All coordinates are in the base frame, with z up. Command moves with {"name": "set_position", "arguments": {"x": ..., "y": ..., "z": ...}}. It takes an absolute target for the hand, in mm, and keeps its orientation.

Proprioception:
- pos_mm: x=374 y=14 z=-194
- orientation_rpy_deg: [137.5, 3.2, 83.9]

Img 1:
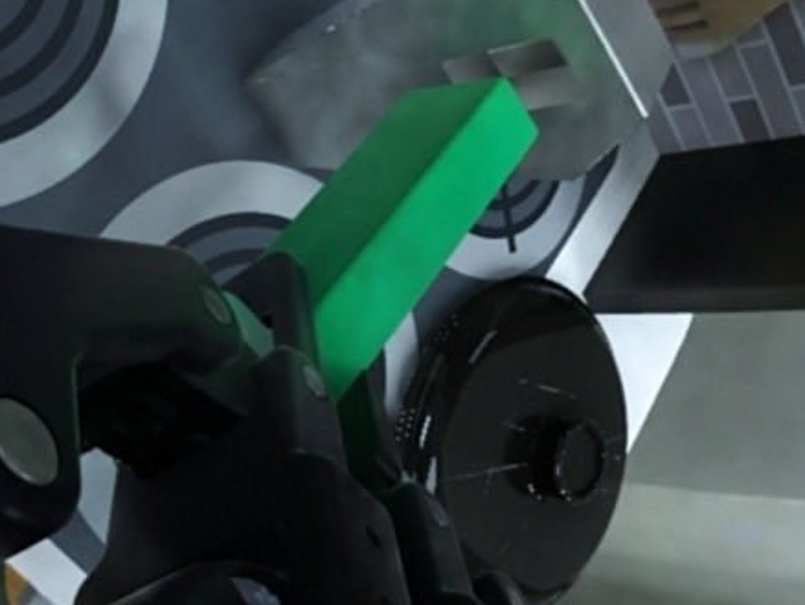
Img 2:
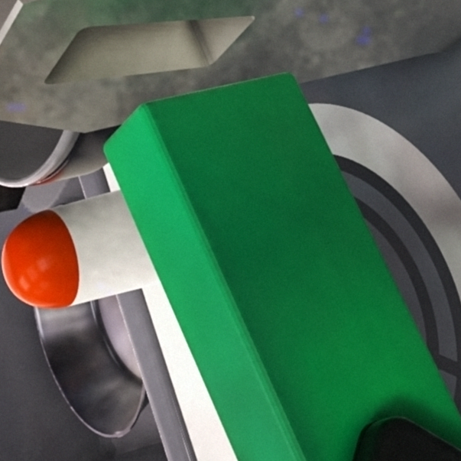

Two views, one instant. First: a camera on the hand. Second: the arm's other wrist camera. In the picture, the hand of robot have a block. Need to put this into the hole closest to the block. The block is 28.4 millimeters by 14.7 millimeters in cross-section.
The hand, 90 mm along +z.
{"name": "set_position", "arguments": {"x": 374, "y": 14, "z": -104}}

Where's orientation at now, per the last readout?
[137.5, 3.2, 83.9]
